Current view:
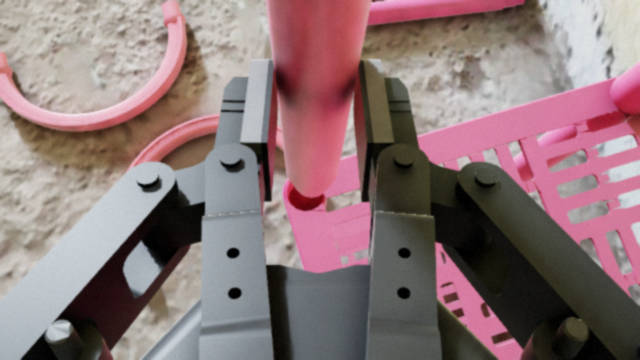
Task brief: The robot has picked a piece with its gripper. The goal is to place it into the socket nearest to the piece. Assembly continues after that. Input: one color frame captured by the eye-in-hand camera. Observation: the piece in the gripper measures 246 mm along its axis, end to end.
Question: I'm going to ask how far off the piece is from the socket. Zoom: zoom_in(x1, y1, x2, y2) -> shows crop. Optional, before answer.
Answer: zoom_in(250, 130, 350, 230)
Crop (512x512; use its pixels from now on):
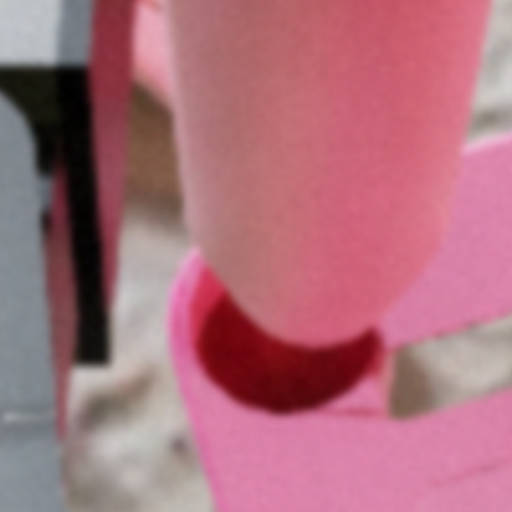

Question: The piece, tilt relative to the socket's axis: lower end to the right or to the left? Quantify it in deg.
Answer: Left, 1°
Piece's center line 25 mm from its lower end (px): [318, 190]
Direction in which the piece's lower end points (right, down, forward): [-0.02, 0.25, 0.97]
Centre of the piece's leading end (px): [315, 259]
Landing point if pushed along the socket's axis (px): [316, 320]
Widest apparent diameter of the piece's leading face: 180 px
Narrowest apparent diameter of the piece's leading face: 173 px
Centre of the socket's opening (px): [285, 319]

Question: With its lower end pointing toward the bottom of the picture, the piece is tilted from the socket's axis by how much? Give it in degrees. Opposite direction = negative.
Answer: +2

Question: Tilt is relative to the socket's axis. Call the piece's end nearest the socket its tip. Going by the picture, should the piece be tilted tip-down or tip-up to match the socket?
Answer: tip-up
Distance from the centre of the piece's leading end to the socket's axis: 3.5 mm
